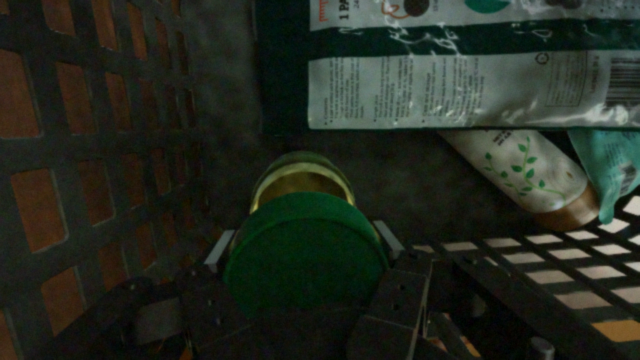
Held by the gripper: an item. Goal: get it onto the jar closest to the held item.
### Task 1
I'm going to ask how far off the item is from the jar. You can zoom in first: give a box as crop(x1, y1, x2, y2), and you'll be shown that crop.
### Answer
crop(190, 110, 440, 360)
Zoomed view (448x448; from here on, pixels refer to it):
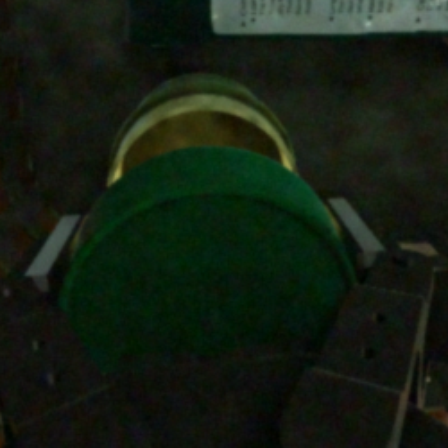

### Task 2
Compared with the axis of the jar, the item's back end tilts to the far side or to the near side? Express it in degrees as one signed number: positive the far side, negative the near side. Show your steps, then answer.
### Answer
If it were straight, the item would be seen about 28° from end-on
It's seen about 32° from end-on
Its back end leans 32 - 28 = 4° to the far side, so its leading end points to the near side
Answer: +4

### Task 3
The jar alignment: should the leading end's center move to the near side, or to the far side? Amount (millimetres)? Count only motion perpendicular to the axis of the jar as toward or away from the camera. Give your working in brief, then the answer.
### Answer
Leading end at (209, 270), jar at (204, 201)
Gap along the axis ≈ 29.9 mm
Pushed straight on, it lands at (206, 225)
Its miss has a component of 24.2 px to the far side
Scale that way ≈ 2.99 px/mm
Offset = 24.2 / 2.99 = 8.1 mm
Answer: 8.1 mm to the near side
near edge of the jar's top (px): (198, 103)
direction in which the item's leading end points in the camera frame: [-0.07, -0.27, 0.96]
